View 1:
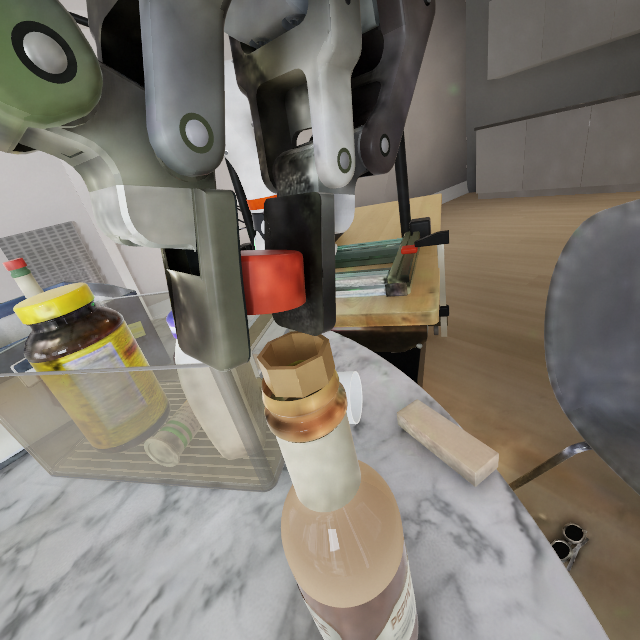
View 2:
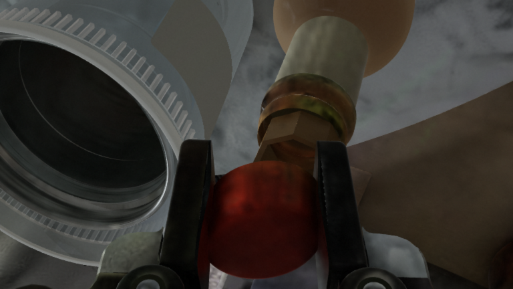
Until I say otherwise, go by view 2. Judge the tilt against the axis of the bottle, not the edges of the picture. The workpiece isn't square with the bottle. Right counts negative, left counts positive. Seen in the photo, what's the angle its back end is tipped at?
-15°
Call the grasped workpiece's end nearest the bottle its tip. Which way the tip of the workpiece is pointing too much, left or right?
It points too much to the left.
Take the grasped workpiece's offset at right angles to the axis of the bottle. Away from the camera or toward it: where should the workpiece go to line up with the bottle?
Away from it
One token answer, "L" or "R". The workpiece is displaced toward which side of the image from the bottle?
L
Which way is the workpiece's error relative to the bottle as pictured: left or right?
Left
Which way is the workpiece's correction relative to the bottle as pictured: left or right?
Right
